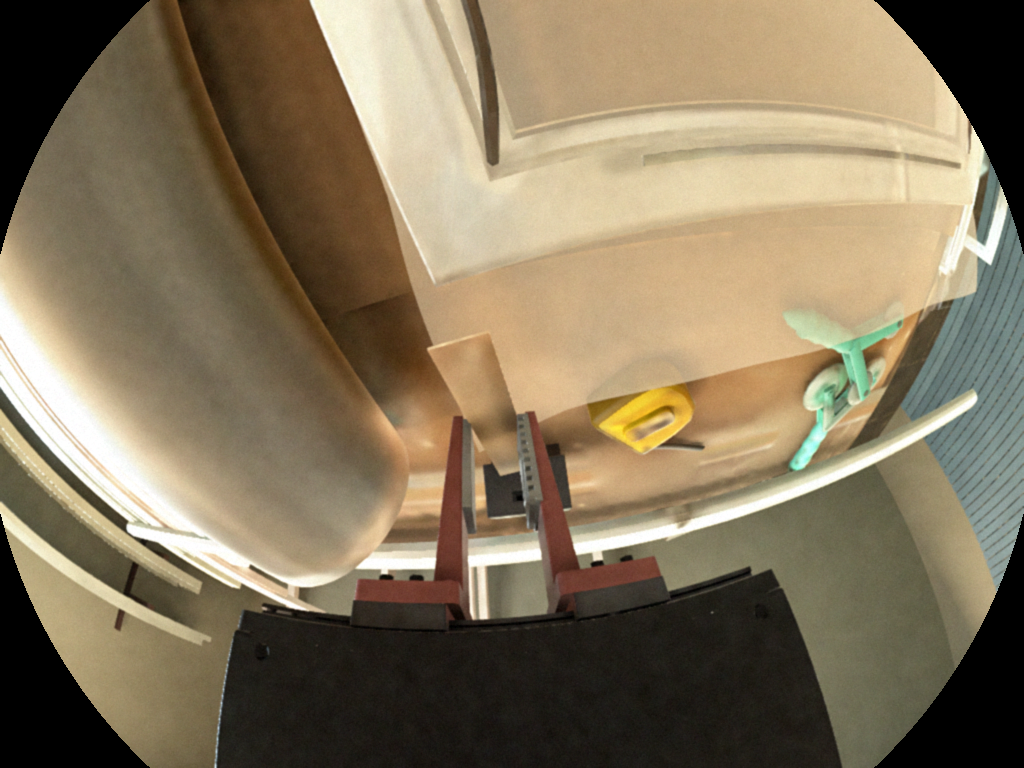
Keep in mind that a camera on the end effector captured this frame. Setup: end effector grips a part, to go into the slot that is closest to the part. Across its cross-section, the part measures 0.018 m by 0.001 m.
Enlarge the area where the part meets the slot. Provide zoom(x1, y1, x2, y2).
zoom(450, 400, 560, 510)
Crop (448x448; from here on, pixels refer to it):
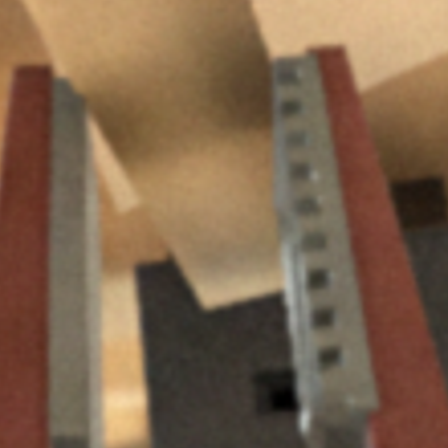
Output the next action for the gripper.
Swing the part's rear end 4 degrees right and 12 degrees down in the image, pivoting on its leading end. Turn it 7 degrees clockwise, as seen from its rear end. Shift the part 6 mm right and 10 mm down in the image. Then push it straight in.
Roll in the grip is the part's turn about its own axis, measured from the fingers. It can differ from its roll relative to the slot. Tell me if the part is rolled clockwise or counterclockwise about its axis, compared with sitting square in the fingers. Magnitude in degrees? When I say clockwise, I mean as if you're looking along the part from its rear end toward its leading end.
Counterclockwise, 7 degrees
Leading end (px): [273, 288]
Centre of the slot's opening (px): [333, 384]
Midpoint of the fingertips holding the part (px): [183, 133]
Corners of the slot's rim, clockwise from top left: [251, 373], [410, 353], [415, 395], [256, 415]
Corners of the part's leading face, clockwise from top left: [204, 301], [340, 266], [342, 273], [205, 308]
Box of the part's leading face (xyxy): [204, 266, 342, 308]
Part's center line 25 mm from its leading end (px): [238, 212]
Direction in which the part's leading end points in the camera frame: [0.17, 0.55, 0.82]
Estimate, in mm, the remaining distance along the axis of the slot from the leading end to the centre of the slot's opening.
Unclear from nearly end-on: probably 19 to 42 mm. A look from the side would settle it.
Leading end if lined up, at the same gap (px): [323, 366]
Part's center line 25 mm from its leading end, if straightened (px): [254, 255]
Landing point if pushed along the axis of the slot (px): [289, 316]
